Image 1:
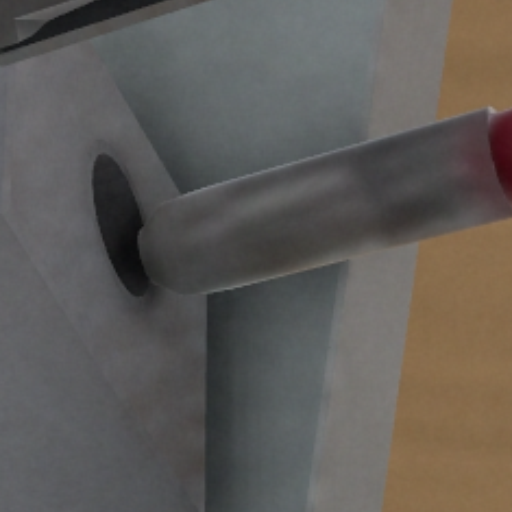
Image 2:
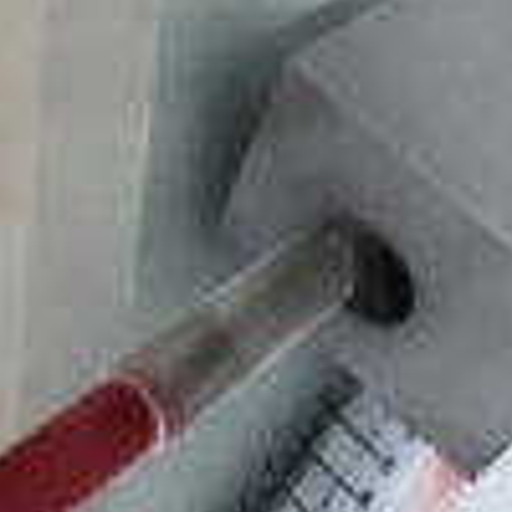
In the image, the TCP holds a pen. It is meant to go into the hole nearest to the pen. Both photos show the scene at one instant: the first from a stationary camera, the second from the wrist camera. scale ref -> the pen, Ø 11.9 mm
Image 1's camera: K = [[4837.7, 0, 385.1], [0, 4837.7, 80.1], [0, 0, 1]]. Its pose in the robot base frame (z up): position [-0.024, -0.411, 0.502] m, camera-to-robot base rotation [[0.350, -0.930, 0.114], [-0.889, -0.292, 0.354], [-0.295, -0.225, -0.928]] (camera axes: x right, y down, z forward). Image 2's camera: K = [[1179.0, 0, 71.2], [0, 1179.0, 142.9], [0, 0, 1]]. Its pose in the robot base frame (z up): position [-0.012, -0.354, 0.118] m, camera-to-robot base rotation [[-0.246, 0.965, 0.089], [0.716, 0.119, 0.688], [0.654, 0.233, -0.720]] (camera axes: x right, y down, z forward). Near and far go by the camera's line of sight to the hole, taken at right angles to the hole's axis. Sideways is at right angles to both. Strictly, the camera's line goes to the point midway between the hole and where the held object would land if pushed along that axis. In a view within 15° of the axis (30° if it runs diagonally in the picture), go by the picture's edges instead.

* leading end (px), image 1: [143, 258]
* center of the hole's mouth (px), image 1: [121, 225]
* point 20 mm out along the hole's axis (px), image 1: [297, 176]
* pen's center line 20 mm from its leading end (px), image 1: [319, 210]
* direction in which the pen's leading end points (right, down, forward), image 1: [-0.94, 0.26, 0.23]
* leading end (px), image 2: [340, 252]
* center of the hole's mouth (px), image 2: [365, 276]
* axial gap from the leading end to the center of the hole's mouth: 0.7 mm
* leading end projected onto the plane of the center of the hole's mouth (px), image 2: [343, 250]
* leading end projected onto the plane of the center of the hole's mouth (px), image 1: [137, 259]
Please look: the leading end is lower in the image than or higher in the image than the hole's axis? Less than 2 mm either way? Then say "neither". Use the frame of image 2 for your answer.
higher
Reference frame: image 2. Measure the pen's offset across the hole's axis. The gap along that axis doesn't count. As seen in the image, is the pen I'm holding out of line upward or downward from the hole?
upward
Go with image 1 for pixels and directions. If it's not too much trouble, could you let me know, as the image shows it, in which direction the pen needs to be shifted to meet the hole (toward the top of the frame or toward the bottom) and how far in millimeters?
Toward the top of the frame, 4.0 mm
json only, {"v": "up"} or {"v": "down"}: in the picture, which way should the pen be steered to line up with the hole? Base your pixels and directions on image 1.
{"v": "up"}
